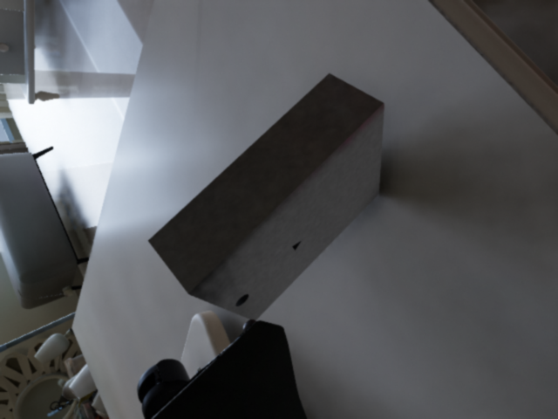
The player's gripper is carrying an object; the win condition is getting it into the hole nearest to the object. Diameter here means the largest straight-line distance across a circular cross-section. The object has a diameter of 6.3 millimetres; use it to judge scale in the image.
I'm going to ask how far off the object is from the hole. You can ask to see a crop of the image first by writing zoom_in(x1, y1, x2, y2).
zoom_in(190, 250, 290, 350)
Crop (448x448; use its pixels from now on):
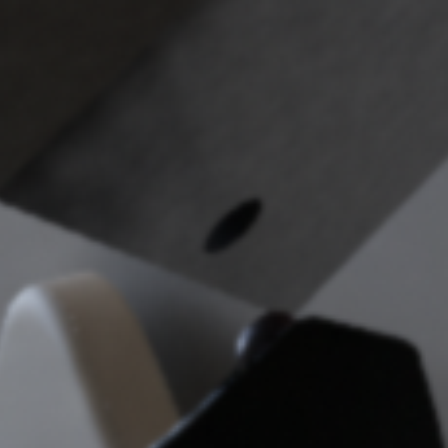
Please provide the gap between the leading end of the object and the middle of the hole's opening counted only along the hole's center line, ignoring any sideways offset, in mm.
9.5 mm
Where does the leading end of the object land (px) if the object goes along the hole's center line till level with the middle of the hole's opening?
(191, 252)
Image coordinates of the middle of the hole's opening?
(233, 226)
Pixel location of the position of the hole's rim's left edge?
(205, 251)
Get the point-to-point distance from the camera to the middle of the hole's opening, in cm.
14.8 cm
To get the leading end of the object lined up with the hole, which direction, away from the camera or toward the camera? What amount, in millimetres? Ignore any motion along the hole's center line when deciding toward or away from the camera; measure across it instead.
Away, 2.4 mm
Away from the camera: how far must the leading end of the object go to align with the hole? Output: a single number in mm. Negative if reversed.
2.4
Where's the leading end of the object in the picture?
(253, 327)
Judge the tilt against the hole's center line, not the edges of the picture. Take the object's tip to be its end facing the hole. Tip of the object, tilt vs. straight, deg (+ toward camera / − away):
8°
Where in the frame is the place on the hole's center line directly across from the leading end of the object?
(295, 299)
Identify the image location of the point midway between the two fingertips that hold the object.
(258, 344)
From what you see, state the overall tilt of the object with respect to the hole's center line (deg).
8 deg
